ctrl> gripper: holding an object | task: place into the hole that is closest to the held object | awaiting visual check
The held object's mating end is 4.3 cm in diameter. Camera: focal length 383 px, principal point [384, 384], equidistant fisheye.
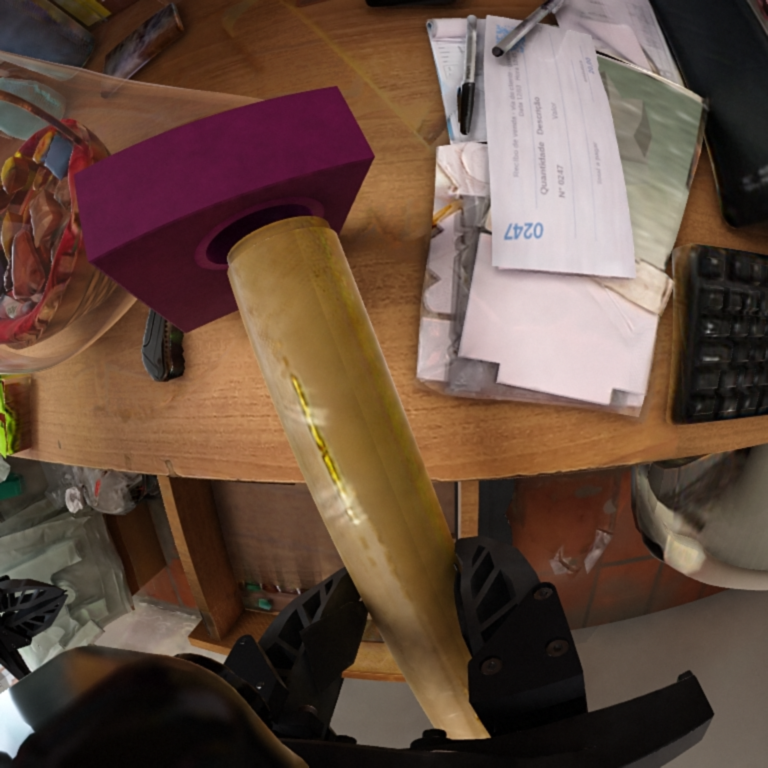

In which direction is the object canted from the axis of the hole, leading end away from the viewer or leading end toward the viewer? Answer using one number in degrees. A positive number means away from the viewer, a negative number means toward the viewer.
1

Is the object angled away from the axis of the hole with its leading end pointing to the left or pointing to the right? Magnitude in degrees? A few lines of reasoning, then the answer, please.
Leading end at [278, 243]
50 mm back along its center line: [324, 368]
If it were straight, that would be at [329, 366]
The difference has a component of 6.2 px to the left
At about 2.78 px/mm, that's 6.2 / 2.78 = 2.2 mm
Its tail end leans asin(2.2 / 50) = 3° that way, so its leading end points to the right
=> right, 3°

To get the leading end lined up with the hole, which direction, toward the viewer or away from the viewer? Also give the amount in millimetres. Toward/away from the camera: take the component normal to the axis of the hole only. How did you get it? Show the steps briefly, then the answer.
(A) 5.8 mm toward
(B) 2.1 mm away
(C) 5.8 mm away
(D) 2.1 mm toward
Leading end at [278, 243], hole at [260, 236]
Gap along the axis ≈ 8.3 mm
Pushed straight in, it lands at [271, 225]
Its miss has a component of 5.7 px toward the viewer
Scale that way ≈ 0.98 px/mm
Offset = 5.7 / 0.98 = 5.8 mm
=> C

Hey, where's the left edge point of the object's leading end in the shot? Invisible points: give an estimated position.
[228, 263]

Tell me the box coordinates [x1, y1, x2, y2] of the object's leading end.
[227, 216, 329, 268]

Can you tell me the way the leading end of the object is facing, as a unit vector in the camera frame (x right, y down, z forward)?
[-0.36, -0.93, -0.06]

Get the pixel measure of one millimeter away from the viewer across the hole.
0.9
